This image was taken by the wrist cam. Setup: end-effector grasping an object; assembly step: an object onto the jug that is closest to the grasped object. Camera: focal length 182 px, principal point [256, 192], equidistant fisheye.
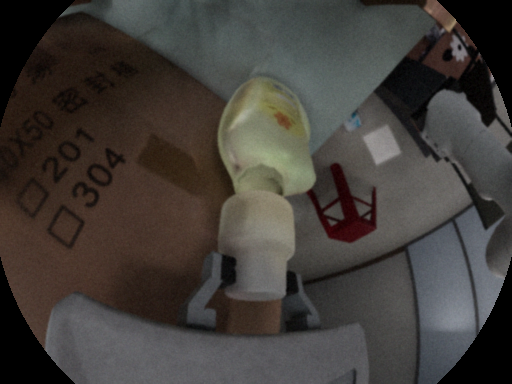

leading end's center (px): [257, 213]
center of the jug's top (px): [259, 192]
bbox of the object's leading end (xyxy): [222, 189, 292, 231]
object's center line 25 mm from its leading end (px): [256, 240]
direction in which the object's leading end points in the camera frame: [0.02, -0.73, 0.68]
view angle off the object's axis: 54°
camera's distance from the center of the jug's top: 18.6 cm
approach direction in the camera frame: [0.09, -0.77, 0.63]
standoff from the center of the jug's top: 37.7 mm

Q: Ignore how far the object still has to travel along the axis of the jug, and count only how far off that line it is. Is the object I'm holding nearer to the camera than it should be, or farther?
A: It's nearer than it should be.

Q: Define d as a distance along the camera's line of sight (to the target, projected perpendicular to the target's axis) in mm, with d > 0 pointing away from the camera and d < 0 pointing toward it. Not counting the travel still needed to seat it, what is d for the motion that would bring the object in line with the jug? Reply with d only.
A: 18.8

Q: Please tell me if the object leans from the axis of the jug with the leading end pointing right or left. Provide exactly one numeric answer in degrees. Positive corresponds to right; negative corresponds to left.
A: -4

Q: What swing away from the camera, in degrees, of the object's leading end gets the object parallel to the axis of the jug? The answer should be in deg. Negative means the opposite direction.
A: -4
